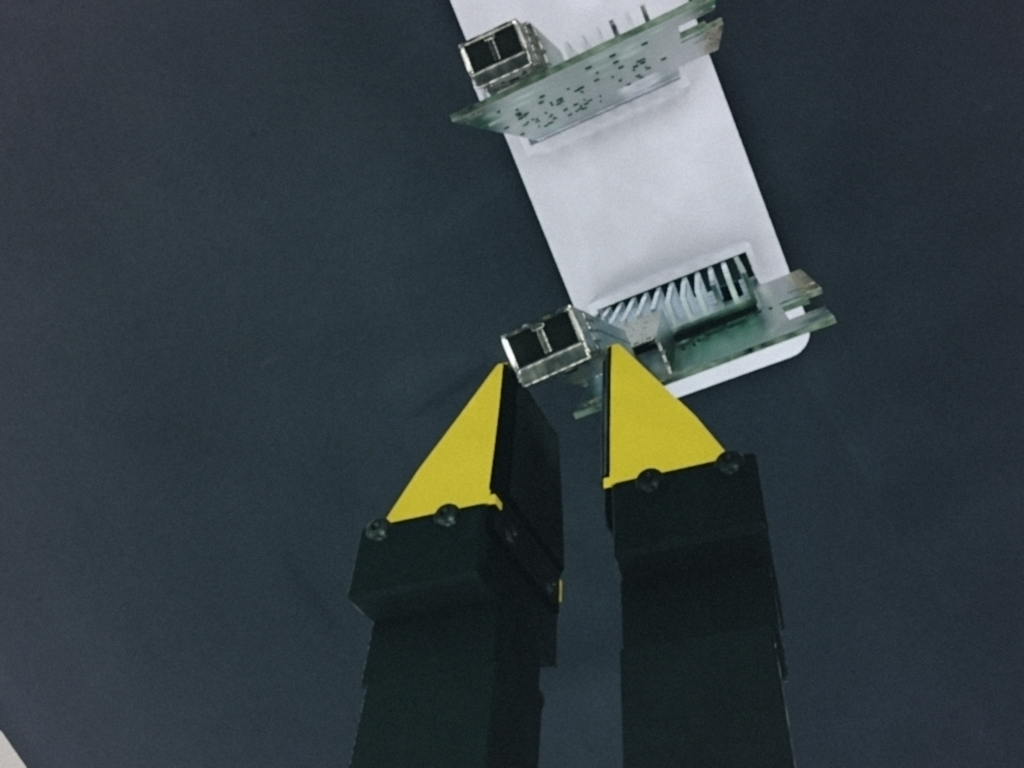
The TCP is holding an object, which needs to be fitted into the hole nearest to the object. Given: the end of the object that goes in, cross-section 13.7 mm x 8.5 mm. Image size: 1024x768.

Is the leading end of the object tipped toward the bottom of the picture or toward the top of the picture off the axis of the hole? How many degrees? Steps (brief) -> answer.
Leading end at [605, 358]
50 mm back along its center line: [553, 345]
If it were straight, that would be at [579, 411]
The difference has a component of 63.3 px toward the top of the picture
At about 5.52 px/mm, that's 63.3 / 5.52 = 11.5 mm
Its tail end leans asin(11.5 / 50) = 13° that way, so its leading end points toward the bottom of the picture
So: Down, 13 deg
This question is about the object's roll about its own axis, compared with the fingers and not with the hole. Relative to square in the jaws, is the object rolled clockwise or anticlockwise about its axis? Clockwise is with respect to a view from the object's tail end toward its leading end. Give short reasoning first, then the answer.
Across its leading end, its midline runs from [597, 341] to [612, 375]
Square in the fingers, that would run from [601, 340] to [609, 376]
So it's rolled about 11° anticlockwise
So: Anticlockwise
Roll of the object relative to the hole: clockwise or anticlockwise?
Anticlockwise
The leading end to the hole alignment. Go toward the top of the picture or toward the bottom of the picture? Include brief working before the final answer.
Leading end at [605, 358], hole at [634, 369]
Gap along the axis ≈ 3.7 mm
Pushed straight in, it lands at [606, 355]
Its miss has a component of 12.3 px toward the top of the picture
Scale that way ≈ 4.24 px/mm
Offset = 12.3 / 4.24 = 2.9 mm
So: Down
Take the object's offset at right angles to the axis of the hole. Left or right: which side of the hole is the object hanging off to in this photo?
left
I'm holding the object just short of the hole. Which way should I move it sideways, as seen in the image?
Right.
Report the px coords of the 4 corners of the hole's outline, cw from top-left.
[598, 360], [654, 338], [670, 377], [614, 398]
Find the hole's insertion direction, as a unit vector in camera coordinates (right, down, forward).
[0.19, -0.21, 0.96]
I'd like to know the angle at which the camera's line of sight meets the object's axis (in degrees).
11 deg
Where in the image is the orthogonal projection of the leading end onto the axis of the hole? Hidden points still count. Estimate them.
[633, 372]
